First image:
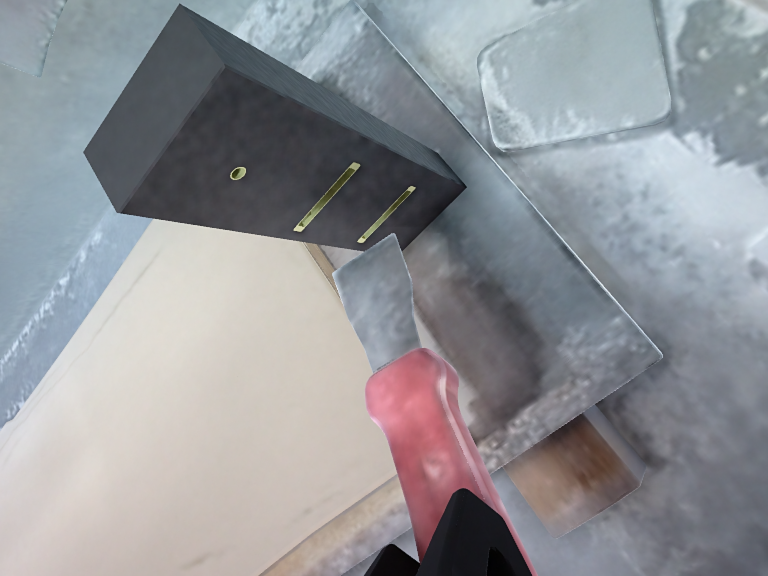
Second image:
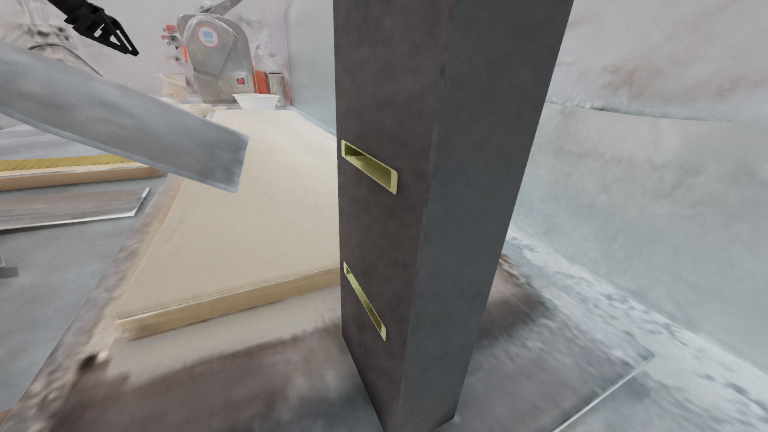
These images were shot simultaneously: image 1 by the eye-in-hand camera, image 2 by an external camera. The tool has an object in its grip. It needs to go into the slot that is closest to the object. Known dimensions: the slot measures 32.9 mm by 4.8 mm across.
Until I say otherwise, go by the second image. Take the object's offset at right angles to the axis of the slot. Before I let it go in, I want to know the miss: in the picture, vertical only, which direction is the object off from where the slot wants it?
Up
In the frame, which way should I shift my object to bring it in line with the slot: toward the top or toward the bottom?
bottom
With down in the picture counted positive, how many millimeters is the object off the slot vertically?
-2.6 mm
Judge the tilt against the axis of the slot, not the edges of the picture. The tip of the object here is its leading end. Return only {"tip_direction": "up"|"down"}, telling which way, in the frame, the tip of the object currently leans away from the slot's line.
{"tip_direction": "down"}
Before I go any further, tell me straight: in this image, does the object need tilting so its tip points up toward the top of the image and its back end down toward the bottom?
Yes
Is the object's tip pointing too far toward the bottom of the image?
Yes
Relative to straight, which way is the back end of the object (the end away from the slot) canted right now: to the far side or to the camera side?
Camera side
